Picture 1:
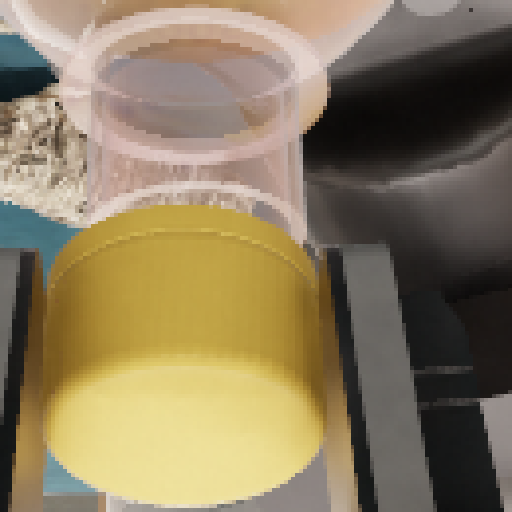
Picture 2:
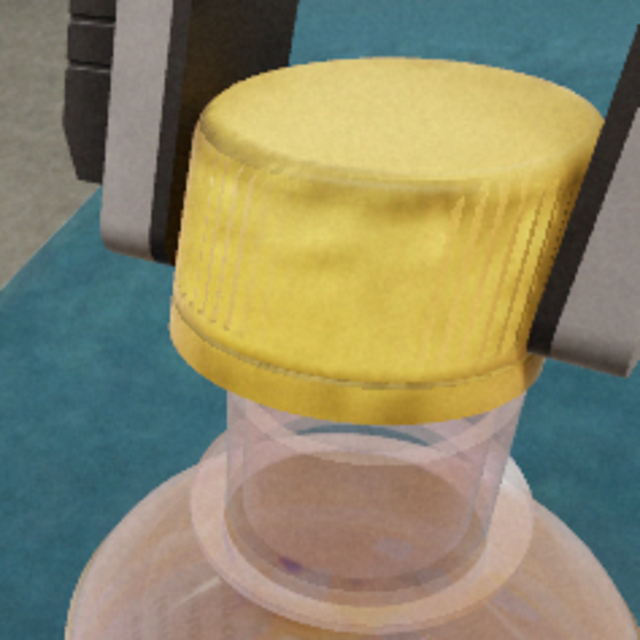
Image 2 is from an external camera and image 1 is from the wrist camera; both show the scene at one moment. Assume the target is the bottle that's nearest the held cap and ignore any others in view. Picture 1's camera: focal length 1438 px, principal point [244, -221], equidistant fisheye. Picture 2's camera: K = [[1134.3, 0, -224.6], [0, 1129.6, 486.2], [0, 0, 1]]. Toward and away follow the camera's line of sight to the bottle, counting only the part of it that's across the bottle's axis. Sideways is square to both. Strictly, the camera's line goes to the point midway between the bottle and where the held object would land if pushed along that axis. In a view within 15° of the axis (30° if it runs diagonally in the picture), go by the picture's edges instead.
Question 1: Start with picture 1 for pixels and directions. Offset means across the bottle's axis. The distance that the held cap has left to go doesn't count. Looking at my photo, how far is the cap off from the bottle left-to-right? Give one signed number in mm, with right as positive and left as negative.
-2 mm
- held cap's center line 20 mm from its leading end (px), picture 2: [393, 113]

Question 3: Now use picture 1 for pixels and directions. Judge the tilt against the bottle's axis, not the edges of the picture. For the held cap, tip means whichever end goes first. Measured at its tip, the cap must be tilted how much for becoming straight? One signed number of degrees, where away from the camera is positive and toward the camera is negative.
-14°

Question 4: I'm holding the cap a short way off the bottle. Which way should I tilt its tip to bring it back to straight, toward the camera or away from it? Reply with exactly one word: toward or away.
toward
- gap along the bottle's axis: 6 mm
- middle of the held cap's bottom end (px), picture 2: [346, 331]
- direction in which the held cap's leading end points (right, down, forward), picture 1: [-0.03, -0.50, 0.86]
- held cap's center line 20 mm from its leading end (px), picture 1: [183, 438]

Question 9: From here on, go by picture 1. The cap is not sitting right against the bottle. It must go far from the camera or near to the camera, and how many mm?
Near to the camera, by 3 mm.

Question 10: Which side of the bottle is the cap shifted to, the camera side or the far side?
The far side, 3 mm.
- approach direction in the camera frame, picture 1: [-0.04, -0.70, 0.72]
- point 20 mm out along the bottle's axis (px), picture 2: [397, 189]
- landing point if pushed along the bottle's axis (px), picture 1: [181, 247]
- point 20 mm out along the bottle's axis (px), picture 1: [200, 399]
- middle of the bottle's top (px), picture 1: [196, 237]
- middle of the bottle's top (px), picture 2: [370, 366]

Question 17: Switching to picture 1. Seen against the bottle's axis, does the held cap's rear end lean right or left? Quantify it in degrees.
left, 1 deg

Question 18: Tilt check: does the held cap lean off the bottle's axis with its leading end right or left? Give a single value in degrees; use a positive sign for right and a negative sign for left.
1
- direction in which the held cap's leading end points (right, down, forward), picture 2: [0.11, 0.80, 0.59]
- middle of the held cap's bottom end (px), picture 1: [182, 293]
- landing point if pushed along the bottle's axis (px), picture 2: [340, 378]

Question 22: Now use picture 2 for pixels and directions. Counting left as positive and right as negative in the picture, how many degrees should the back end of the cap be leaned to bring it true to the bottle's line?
4°

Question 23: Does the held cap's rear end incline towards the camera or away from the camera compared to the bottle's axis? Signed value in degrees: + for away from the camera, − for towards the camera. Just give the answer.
13

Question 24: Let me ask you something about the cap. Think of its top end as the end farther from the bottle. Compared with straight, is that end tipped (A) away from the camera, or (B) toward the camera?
A
